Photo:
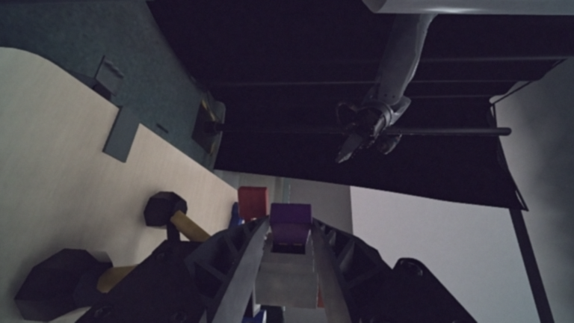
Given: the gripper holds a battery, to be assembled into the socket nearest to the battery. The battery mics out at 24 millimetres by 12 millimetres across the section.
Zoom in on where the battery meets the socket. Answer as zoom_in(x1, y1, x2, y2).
zoom_in(230, 130, 370, 270)
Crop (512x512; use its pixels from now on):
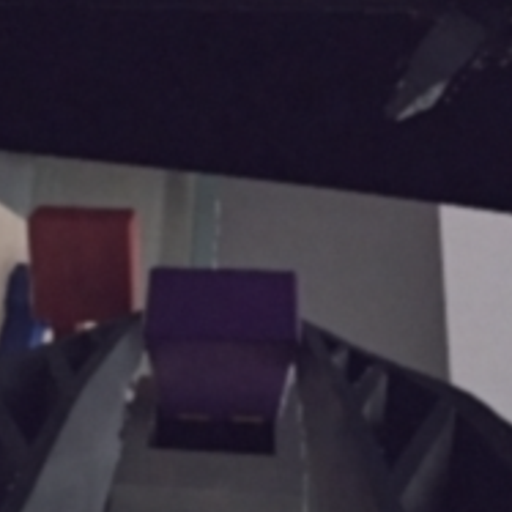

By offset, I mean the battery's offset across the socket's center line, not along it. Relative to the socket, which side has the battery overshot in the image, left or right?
Right

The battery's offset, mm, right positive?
1.8 mm

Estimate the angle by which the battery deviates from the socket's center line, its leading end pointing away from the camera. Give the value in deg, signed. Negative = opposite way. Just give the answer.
+37

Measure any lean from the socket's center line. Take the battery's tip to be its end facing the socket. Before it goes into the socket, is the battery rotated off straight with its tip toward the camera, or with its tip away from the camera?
It's rotated with its tip away from the camera.

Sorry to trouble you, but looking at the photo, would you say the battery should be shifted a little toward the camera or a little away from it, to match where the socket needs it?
toward
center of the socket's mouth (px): (212, 428)
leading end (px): (221, 391)
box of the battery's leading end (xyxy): [162, 360, 280, 424]
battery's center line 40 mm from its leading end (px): (221, 323)
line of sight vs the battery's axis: 15 deg
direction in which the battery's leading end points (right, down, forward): [0.02, 0.59, 0.80]
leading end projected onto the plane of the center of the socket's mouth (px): (221, 410)
